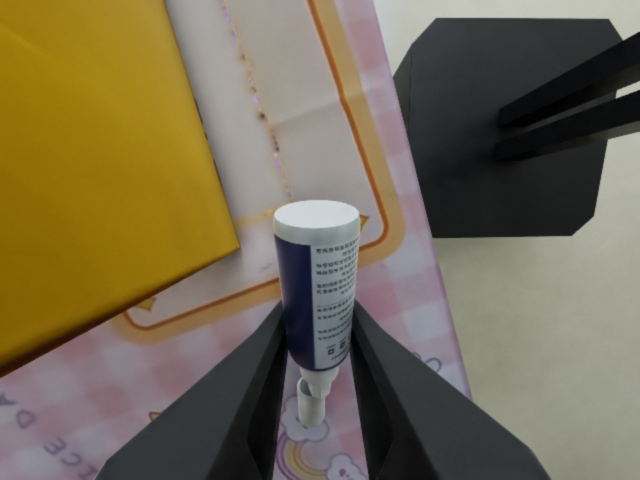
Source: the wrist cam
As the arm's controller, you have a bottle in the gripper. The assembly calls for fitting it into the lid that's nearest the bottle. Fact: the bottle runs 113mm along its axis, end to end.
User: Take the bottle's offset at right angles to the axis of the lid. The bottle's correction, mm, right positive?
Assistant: -5.4 mm

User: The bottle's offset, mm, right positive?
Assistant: 5.4 mm

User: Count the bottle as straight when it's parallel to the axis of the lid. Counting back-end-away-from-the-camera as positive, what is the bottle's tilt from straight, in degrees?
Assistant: -19 degrees

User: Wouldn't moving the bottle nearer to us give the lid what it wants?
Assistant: No

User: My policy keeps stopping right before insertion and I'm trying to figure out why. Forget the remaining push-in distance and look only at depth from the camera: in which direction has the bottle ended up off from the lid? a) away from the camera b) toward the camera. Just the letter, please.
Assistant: b
